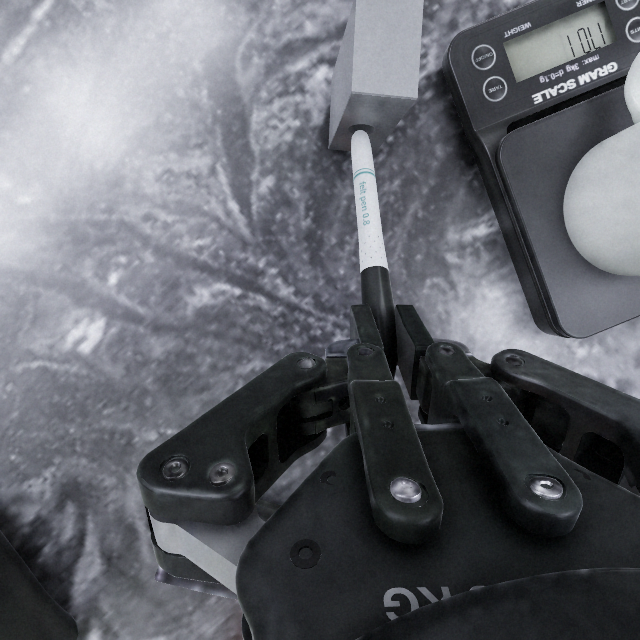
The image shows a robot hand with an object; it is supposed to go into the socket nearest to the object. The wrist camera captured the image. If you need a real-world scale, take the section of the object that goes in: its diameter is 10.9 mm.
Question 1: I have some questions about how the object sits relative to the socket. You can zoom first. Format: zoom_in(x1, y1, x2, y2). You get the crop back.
zoom_in(310, 90, 410, 190)
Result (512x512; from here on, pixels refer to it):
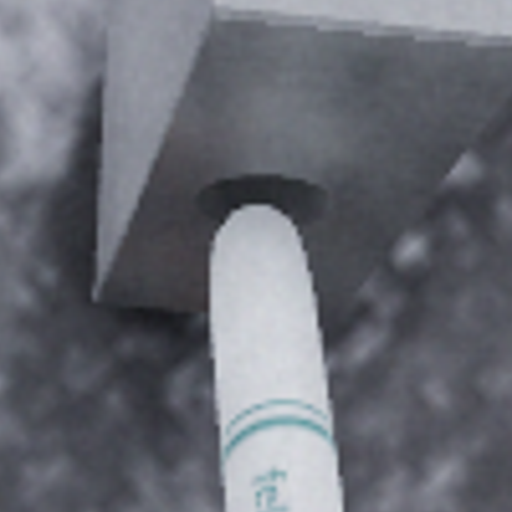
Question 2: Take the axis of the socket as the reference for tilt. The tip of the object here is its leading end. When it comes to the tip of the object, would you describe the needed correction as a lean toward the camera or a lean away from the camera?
Toward
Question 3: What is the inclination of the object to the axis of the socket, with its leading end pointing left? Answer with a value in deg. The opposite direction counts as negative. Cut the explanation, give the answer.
7
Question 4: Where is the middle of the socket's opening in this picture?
(263, 203)
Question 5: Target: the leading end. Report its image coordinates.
(253, 226)
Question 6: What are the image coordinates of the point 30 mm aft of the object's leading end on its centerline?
(277, 443)
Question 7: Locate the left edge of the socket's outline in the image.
(193, 201)
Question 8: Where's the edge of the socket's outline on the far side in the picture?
(261, 228)
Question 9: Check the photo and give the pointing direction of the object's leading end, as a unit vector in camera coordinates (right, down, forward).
[-0.04, -0.90, 0.43]
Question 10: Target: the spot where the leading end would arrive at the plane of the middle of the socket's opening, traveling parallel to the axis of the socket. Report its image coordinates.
(255, 193)
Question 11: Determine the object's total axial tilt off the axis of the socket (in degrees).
31 degrees
